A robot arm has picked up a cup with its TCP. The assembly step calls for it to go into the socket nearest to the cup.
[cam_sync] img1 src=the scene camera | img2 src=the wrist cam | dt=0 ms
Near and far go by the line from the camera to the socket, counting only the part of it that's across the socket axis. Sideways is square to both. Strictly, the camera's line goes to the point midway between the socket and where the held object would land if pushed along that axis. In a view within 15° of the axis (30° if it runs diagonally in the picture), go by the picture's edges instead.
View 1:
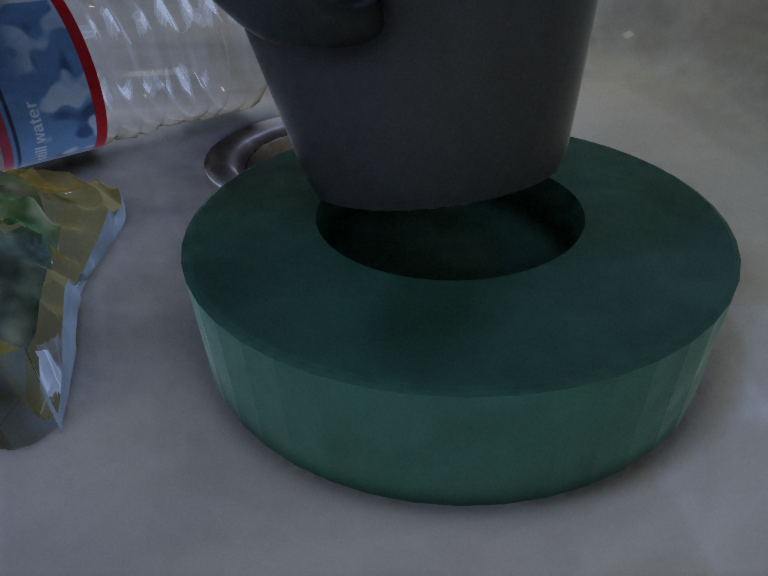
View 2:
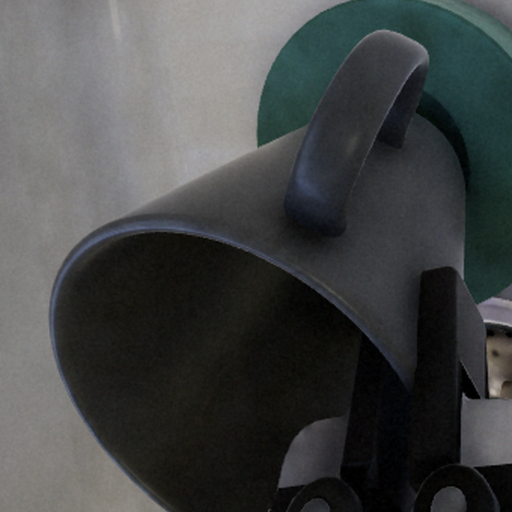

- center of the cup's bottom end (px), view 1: (434, 174)
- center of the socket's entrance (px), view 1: (447, 206)
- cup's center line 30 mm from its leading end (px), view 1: (421, 35)
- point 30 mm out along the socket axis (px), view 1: (451, 77)
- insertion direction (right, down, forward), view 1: [0.04, 0.82, 0.57]
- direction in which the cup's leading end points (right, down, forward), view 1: [0.13, 0.89, 0.43]
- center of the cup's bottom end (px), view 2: (387, 173)
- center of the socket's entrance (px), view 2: (388, 160)
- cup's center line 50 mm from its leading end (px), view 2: (328, 261)
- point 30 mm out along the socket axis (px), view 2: (349, 189)
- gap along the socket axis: 7.5 mm
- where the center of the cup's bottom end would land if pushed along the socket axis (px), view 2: (396, 167)
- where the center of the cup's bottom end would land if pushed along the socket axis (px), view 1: (434, 203)
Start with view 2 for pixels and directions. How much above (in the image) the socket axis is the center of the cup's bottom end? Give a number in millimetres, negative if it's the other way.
-3.6
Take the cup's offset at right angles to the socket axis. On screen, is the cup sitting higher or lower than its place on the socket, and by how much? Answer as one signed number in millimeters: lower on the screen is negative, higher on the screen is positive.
-3.6 mm
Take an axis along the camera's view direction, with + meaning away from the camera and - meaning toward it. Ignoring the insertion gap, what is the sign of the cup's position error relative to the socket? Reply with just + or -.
-
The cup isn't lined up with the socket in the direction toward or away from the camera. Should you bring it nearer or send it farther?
Farther
